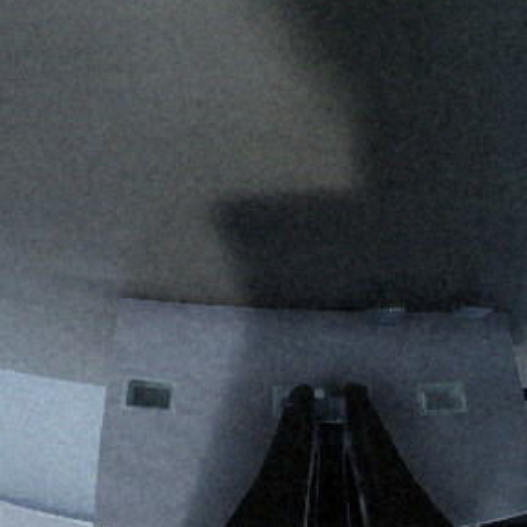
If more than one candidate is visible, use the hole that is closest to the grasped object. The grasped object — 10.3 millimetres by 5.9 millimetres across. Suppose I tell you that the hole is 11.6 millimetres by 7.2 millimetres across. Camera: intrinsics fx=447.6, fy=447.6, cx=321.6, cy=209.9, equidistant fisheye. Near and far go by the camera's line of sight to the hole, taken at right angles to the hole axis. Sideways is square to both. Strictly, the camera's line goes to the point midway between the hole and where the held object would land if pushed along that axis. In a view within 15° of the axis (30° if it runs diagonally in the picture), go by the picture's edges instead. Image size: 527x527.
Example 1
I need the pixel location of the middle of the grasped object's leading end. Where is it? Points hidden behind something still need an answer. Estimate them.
(328,411)
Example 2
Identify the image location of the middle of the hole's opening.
(301,403)
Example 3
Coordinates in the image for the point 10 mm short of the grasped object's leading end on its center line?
(329,410)
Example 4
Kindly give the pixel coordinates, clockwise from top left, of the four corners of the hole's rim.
(278,389), (323,389), (324,416), (278,416)
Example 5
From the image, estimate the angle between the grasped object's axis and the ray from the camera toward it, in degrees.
1
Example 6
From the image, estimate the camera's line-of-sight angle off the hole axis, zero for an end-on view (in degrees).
16
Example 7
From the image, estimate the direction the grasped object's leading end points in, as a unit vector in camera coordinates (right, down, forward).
[0.00, 0.44, 0.90]
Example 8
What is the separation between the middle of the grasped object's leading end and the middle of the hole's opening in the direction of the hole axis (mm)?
3.5
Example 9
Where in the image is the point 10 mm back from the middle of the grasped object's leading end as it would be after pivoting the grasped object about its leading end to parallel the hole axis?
(336,401)
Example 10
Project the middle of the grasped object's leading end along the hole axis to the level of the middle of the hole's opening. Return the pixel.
(326,414)
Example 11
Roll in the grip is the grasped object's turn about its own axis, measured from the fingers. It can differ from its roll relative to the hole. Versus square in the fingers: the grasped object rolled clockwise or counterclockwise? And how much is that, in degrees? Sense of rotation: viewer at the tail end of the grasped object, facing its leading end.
2° clockwise
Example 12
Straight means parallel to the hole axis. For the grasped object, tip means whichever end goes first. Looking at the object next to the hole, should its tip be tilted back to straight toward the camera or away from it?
Its tip should be tilted back toward the camera.
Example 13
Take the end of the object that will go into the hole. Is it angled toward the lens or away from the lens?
Away from the lens
